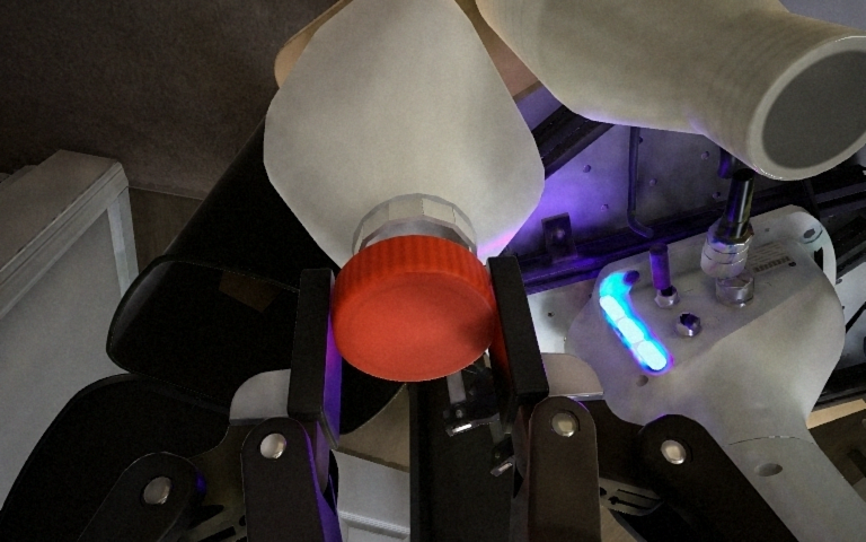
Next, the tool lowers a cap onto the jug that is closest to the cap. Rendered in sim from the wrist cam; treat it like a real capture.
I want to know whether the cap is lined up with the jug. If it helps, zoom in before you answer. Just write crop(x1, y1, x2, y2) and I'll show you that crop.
crop(290, 180, 520, 410)
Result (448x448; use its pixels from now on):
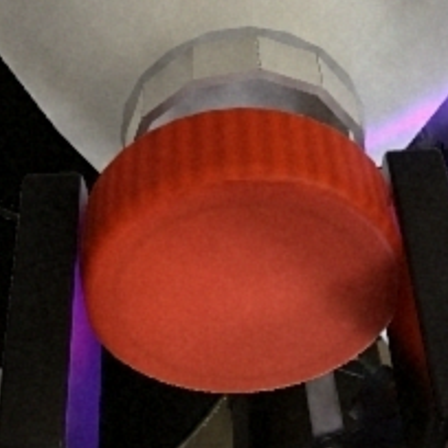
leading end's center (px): [239, 224]
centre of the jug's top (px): [248, 177]
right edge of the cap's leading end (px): [391, 212]
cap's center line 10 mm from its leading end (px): [243, 280]
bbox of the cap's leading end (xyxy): [84, 101, 390, 323]
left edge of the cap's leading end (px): [85, 235]
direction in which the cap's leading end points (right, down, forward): [-0.08, -0.66, 0.75]
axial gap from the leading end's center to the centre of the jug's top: 10 mm
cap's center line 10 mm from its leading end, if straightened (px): [242, 275]
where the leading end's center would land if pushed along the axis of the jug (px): [237, 177]
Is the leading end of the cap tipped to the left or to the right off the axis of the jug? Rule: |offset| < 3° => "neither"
neither
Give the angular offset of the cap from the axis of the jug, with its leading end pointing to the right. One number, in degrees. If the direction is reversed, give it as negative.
-0.6
